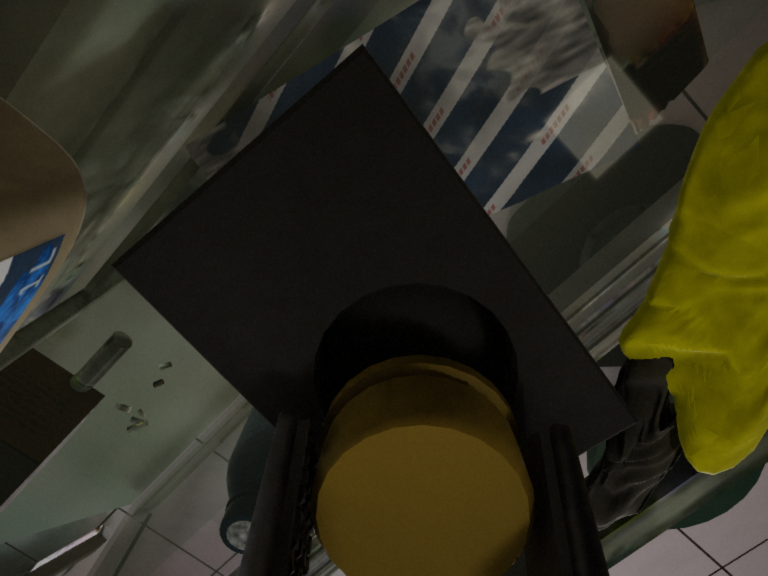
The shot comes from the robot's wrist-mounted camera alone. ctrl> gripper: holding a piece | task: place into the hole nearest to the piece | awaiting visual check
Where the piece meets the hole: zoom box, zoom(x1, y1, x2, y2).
zoom(220, 156, 640, 576)
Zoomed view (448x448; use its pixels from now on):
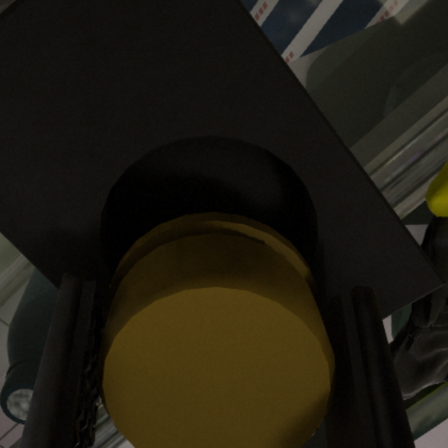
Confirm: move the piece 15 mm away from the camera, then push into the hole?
Not yet. That move goes the wrong way. Swing the piece's rear end 5° away from the camera, pivoting on its leading end. Move the piece 15 mm toward the camera. Then guide it straight in.
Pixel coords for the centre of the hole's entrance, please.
(208, 237)
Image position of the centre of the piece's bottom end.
(212, 308)
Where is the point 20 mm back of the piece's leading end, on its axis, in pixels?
(214, 369)
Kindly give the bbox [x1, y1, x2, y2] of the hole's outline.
[99, 135, 318, 327]
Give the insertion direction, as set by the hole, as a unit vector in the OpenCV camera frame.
[0.02, -0.35, 0.93]
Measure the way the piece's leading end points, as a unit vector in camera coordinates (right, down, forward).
[0.04, -0.28, 0.96]
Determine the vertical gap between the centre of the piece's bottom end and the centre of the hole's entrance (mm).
5 mm
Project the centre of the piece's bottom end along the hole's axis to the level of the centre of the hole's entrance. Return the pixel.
(211, 294)
